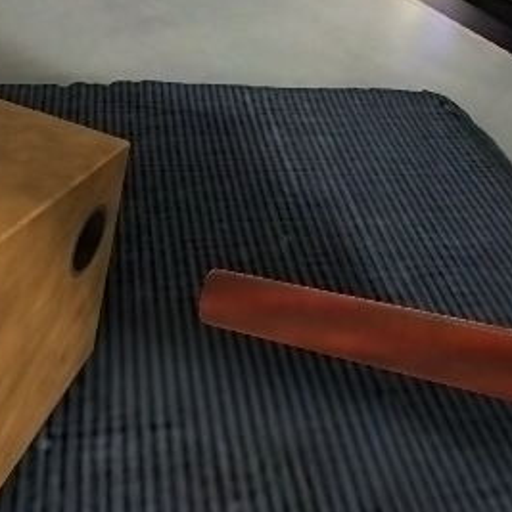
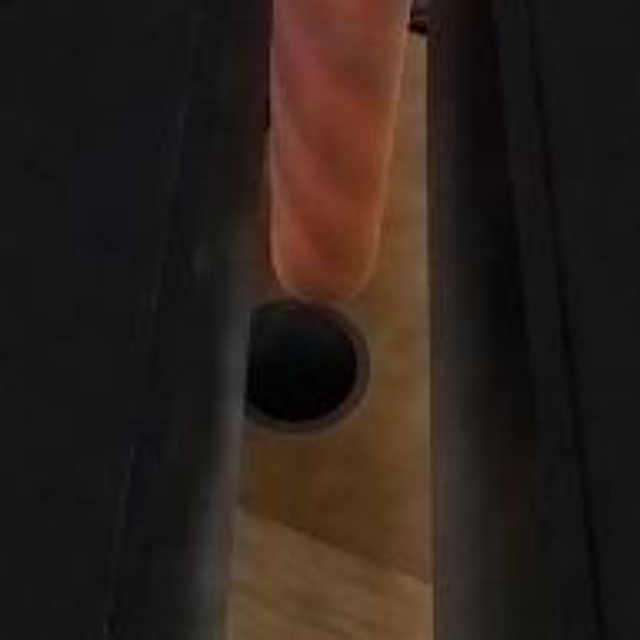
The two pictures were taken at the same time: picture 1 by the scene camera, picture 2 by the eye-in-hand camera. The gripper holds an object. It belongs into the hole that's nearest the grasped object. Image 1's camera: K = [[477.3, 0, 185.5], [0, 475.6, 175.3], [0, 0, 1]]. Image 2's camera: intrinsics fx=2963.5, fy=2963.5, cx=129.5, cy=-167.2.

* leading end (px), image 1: [208, 295]
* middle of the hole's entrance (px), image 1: [89, 240]
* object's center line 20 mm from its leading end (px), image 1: [347, 326]
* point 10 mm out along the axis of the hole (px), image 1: [146, 261]
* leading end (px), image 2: [323, 255]
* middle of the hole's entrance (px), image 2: [295, 365]
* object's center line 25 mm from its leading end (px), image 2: [328, 176]
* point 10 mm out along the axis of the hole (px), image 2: [295, 310]
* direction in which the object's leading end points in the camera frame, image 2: [0.05, 0.36, 0.93]
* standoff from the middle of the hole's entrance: 0.021 m
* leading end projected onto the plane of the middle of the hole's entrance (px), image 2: [321, 374]
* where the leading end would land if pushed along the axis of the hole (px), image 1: [83, 247]
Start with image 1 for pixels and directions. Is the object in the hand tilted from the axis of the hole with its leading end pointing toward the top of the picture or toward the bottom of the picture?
down
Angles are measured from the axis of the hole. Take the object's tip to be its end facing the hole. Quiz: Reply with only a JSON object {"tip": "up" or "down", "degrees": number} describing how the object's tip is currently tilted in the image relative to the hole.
{"tip": "down", "degrees": 7.4}
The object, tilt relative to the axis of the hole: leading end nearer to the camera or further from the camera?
further
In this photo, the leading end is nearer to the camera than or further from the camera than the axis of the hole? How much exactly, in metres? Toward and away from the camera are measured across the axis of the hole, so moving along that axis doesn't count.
nearer, 0.002 m
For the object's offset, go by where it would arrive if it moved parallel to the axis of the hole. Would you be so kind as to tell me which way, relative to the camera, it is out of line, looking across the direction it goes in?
Toward the camera
